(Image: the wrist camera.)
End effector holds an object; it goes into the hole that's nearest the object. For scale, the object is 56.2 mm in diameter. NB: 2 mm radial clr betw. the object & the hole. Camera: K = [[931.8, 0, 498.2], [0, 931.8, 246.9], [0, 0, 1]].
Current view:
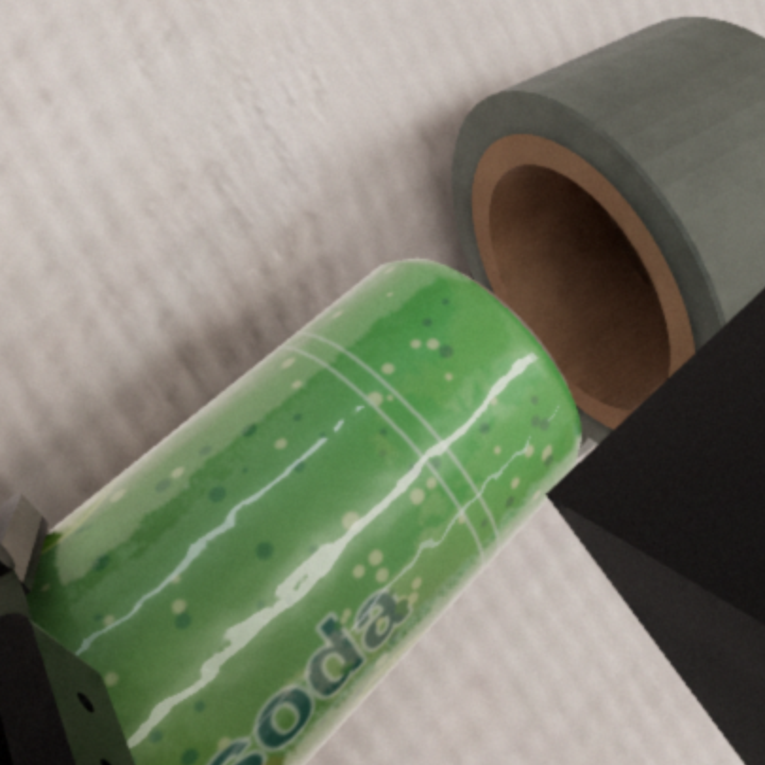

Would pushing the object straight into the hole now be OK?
Not yet. Swing the object's rear end 11.3° toward the top of the picture, pivoting on its leading end. Move the object 3.0 mm toward the top of the picture and 5.5 mm to the far side. Then guide it straight in.
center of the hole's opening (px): [571, 290]
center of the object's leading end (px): [489, 355]
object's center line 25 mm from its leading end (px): [401, 437]
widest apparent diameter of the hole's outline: 272 px
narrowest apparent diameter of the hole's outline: 134 px
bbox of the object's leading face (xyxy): [404, 256, 584, 447]
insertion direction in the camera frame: [0.79, -0.42, 0.45]
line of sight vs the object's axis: 66.9°
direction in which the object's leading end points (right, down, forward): [0.67, -0.58, 0.47]
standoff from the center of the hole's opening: 27.3 mm
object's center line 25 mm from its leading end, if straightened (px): [385, 416]
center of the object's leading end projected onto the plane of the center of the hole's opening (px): [589, 295]
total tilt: 11.3°
